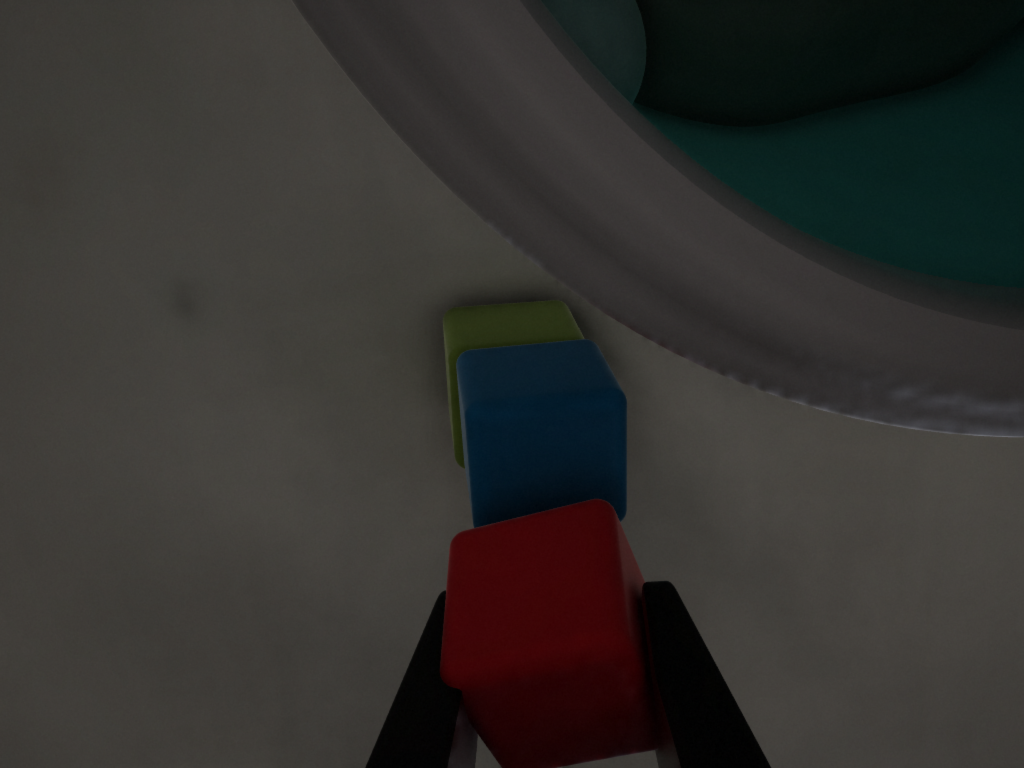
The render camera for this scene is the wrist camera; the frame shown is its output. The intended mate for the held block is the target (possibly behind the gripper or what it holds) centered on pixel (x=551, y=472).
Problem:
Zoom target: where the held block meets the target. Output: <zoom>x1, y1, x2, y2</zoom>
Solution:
<zoom>250, 230, 780, 760</zoom>
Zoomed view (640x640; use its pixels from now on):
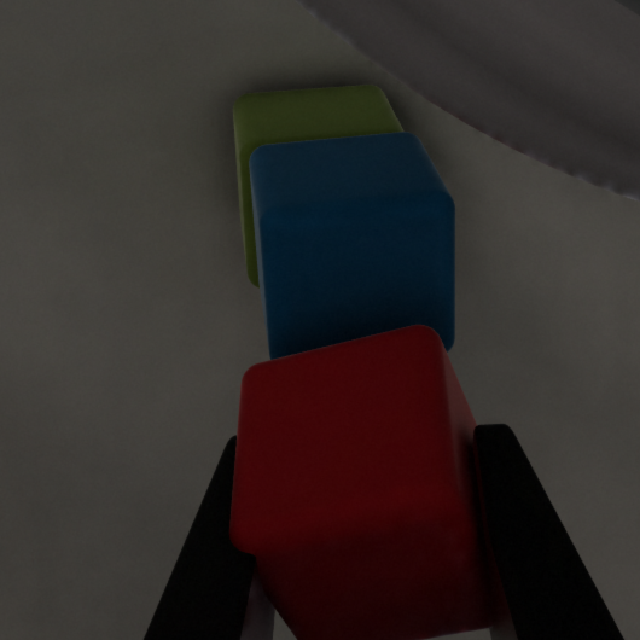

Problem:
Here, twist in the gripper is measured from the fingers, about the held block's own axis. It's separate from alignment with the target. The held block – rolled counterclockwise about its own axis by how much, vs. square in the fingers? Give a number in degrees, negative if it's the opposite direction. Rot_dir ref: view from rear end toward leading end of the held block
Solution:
15

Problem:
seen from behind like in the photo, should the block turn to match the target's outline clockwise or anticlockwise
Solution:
clockwise

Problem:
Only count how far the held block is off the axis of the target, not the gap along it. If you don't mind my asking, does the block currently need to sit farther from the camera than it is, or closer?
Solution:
closer

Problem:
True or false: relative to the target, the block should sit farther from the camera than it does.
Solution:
False

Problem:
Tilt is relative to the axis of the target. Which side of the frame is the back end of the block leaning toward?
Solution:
Left

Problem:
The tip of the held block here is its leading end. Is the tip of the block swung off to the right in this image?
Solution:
Yes.

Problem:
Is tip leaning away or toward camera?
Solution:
toward

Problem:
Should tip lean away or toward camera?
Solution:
away

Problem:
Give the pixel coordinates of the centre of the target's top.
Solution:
(363,293)

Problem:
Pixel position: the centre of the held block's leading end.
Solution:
(367,403)

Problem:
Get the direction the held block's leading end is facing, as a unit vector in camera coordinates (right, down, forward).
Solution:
[0.01, -0.62, 0.78]

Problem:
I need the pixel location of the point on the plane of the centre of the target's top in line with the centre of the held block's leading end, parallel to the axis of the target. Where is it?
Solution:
(350,343)

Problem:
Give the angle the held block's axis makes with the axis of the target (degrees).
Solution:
16°
